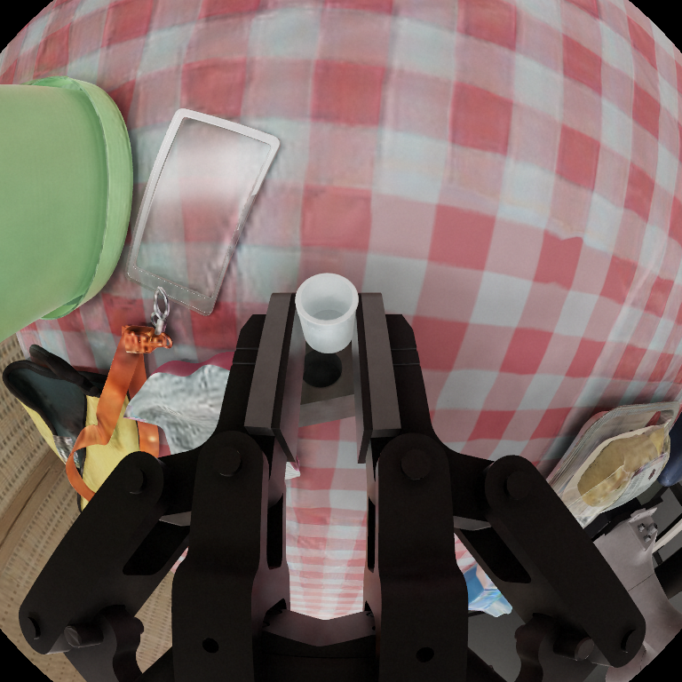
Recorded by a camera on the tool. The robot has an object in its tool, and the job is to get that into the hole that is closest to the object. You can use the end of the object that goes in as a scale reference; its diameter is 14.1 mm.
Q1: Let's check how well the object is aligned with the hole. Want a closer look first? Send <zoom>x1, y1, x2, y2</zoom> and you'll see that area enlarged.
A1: <zoom>250, 310, 410, 470</zoom>
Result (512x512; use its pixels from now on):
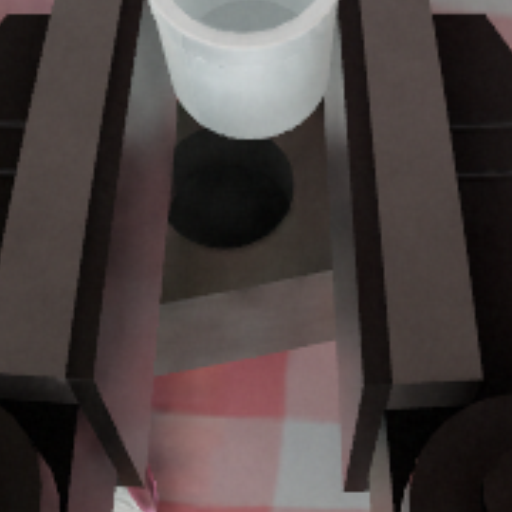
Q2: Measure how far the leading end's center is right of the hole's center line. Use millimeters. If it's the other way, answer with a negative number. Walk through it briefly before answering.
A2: Leading end at (250, 70), hole at (225, 185)
Gap along the axis ≈ 27.3 mm
Pushed straight in, it lands at (259, 200)
Its miss has a component of 32.4 px right
Scale that way ≈ 8.92 px/mm
Offset = 32.4 / 8.92 = 3.6 mm
Answer: 3.6
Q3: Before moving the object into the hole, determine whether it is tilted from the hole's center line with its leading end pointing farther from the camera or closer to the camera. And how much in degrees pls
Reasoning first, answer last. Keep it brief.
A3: Leading end at (250, 70)
10 mm back along its center line: (247, 12)
If it were straight, that would be at (246, 2)
The difference has a component of 9.4 px closer to the camera
At about 10.29 px/mm, that's 9.4 / 10.29 = 0.9 mm
Its back end leans asin(0.9 / 10) = 5° that way, so its leading end points farther from the camera
Answer: 5° farther
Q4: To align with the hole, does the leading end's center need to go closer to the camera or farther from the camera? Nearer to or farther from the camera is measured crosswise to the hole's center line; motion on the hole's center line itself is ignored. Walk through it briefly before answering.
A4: Leading end at (250, 70), hole at (225, 185)
Gap along the axis ≈ 27.3 mm
Pushed straight in, it lands at (259, 200)
Its miss has a component of 19.1 px closer to the camera
Scale that way ≈ 8.06 px/mm
Offset = 19.1 / 8.06 = 2.4 mm
Answer: farther
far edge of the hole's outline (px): (219, 125)
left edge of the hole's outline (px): (157, 191)
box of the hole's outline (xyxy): [157, 125, 293, 248]
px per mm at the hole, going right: 8.9
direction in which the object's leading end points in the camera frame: [-0.01, 0.43, 0.90]
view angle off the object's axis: 27°
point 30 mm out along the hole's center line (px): (205, 34)
